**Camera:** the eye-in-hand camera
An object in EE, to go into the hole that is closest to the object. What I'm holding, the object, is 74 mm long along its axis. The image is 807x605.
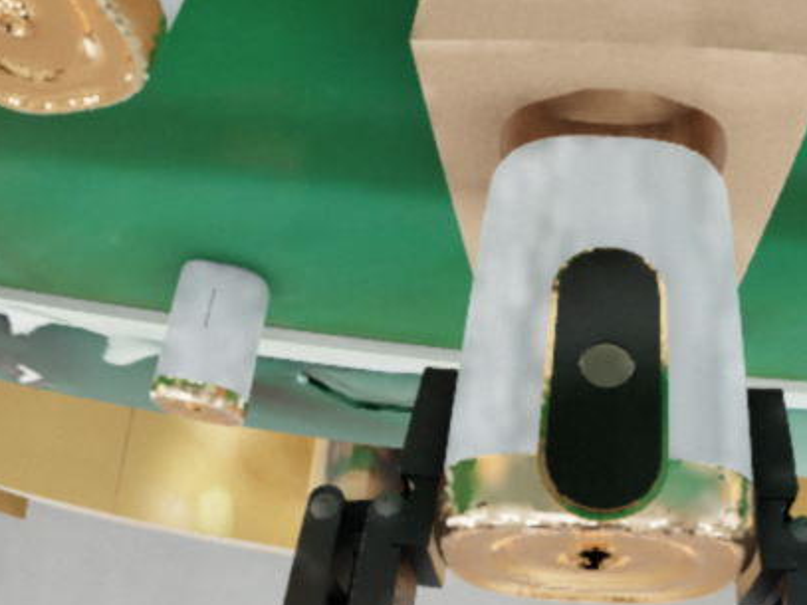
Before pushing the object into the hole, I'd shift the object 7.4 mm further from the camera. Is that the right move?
Not yet. Swing the object's back end 11° further from the camera, pivoting on its leading end. Then make that move, and slide it straight in.

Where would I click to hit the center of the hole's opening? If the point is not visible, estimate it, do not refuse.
x=611, y=167

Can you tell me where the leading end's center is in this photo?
x=606, y=218

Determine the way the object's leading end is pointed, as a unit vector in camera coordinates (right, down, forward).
[0.06, -0.79, 0.61]

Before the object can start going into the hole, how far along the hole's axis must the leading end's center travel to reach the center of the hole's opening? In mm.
18.0 mm

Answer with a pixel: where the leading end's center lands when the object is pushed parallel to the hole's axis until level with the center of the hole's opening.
x=608, y=148

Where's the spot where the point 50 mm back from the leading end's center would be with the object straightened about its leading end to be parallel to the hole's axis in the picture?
x=598, y=454
